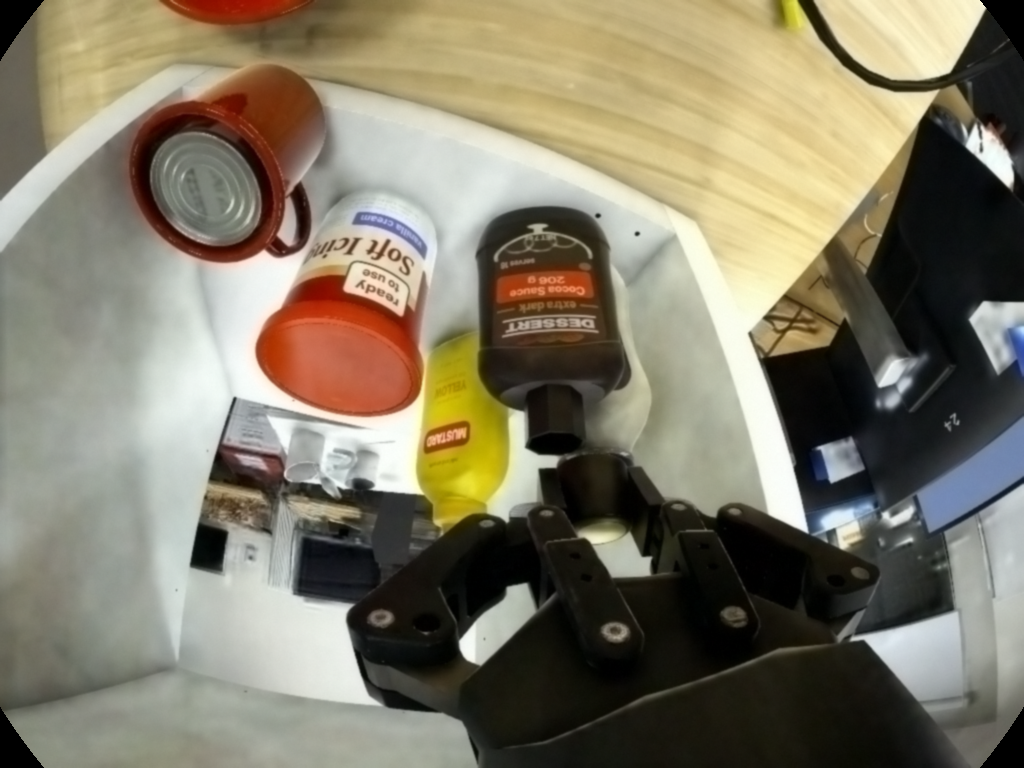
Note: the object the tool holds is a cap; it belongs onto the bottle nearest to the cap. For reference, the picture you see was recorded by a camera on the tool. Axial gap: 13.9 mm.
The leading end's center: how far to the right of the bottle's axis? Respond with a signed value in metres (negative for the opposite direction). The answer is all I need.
0.0135
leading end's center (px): x=589, y=475
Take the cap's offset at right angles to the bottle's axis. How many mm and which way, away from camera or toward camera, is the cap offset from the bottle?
3.6 mm away from the camera.
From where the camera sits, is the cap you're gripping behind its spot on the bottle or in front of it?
Behind
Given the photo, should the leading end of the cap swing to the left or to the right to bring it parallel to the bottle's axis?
right
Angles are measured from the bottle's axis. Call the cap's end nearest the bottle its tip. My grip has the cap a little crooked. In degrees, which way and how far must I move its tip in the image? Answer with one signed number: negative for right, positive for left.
-2°
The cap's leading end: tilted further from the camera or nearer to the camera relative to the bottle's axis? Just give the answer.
further
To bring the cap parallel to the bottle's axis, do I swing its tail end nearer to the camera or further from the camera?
further
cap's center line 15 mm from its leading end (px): x=593, y=506
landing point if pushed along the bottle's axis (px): x=587, y=445
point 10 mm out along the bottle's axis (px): x=556, y=466
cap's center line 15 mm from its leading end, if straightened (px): x=592, y=509
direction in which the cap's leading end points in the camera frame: [0.00, -0.70, 0.72]
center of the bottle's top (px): x=555, y=444
